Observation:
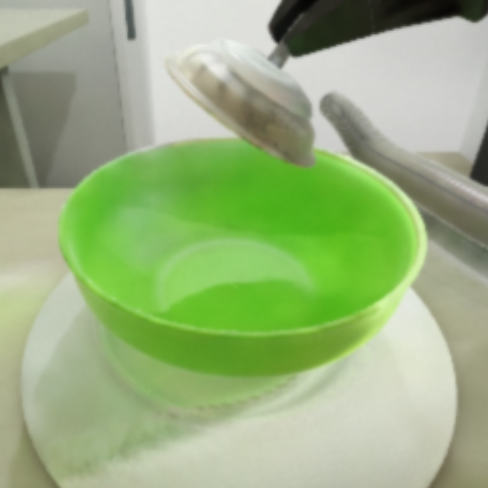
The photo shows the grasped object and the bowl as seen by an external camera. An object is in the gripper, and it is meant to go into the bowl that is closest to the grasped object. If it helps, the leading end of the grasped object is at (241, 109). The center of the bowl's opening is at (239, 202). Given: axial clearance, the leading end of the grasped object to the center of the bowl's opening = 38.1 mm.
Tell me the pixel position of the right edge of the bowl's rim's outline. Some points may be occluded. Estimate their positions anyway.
(410, 207)

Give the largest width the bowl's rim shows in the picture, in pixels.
353 px

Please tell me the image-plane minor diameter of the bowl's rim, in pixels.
192 px

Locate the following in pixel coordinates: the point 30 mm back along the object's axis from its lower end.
(282, 52)

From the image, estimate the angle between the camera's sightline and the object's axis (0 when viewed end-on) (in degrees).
78°

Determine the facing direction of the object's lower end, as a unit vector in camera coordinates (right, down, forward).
[-0.55, 0.73, 0.41]

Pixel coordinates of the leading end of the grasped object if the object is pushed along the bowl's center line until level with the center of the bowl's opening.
(239, 184)

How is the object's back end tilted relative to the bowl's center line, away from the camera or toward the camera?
away

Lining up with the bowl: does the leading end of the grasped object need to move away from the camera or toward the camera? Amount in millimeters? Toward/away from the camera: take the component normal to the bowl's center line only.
toward, 17.7 mm

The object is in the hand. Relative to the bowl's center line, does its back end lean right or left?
right

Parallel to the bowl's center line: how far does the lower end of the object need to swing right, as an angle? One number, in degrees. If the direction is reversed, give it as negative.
33

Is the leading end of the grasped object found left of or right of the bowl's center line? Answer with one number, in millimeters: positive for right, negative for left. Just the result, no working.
-0.3
